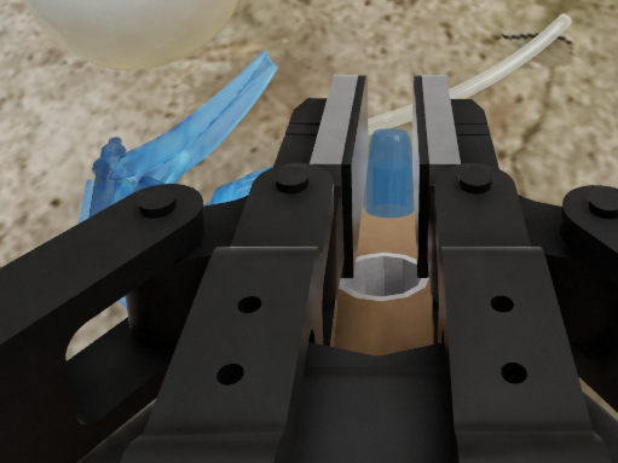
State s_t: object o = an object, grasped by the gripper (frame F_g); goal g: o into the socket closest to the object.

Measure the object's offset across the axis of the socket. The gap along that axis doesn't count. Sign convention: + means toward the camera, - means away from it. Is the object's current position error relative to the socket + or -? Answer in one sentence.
The error is -.
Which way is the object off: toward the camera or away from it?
Away from the camera, 2.0 mm.
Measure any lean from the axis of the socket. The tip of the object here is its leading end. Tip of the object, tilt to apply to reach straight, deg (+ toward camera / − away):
-4°
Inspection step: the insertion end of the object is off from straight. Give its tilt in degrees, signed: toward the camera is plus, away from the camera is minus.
4°
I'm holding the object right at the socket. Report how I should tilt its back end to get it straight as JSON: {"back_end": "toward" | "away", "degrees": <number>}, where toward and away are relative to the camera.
{"back_end": "toward", "degrees": 4}
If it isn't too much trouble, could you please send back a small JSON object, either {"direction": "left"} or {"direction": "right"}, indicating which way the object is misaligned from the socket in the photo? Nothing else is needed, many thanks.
{"direction": "right"}
